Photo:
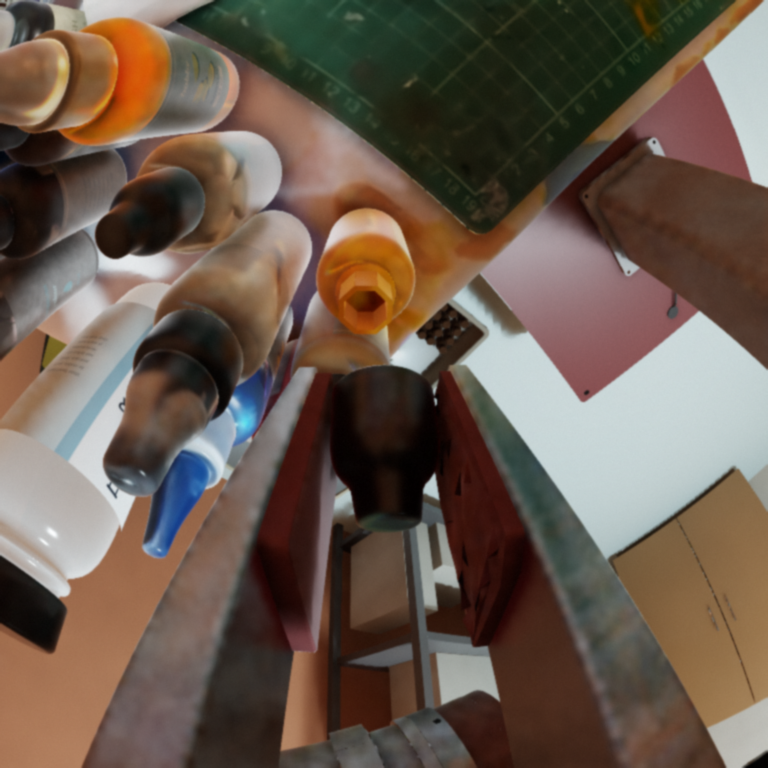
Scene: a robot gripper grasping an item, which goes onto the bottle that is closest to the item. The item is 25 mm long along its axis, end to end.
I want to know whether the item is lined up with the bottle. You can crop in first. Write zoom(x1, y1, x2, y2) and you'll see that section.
zoom(180, 190, 540, 550)
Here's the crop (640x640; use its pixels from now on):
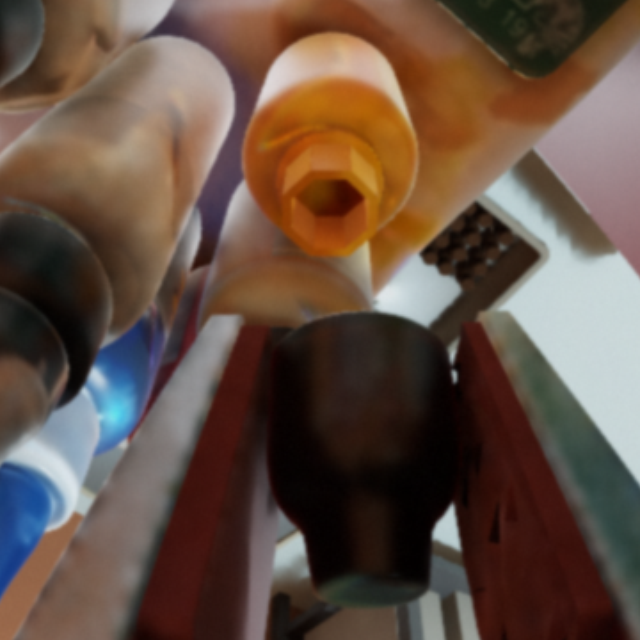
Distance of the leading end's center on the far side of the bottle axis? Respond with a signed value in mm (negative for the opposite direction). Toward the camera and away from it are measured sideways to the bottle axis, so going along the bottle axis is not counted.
1.4
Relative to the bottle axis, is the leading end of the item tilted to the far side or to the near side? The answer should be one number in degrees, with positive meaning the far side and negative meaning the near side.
-15.3
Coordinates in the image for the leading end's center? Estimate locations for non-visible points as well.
(359, 368)
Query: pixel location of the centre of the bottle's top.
(329, 214)
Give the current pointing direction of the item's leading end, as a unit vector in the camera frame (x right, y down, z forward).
[-0.03, -0.79, 0.62]
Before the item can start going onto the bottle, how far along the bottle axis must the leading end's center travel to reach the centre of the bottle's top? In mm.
34.5 mm
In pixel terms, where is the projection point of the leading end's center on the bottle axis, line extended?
(329, 358)
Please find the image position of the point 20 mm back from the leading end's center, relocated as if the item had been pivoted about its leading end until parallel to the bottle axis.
(368, 514)
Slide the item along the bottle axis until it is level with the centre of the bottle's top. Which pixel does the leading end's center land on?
(351, 222)
